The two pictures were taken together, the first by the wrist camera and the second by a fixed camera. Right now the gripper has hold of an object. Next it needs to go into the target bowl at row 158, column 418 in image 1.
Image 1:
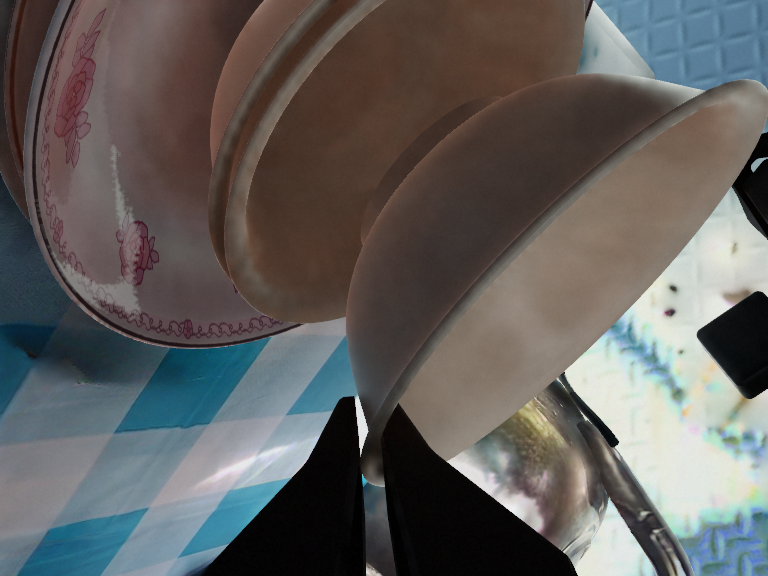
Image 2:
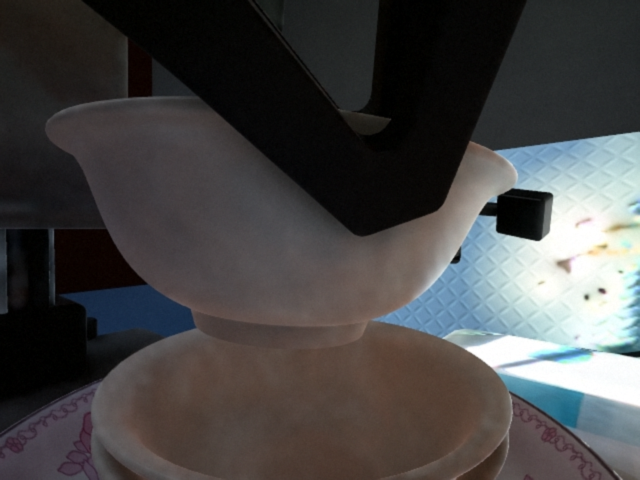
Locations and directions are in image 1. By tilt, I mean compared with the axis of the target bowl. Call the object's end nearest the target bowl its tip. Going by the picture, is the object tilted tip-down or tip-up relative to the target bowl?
tip-up
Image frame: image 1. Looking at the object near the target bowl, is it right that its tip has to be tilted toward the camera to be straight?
No
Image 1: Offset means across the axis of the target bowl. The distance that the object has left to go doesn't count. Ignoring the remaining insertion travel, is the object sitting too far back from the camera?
No.
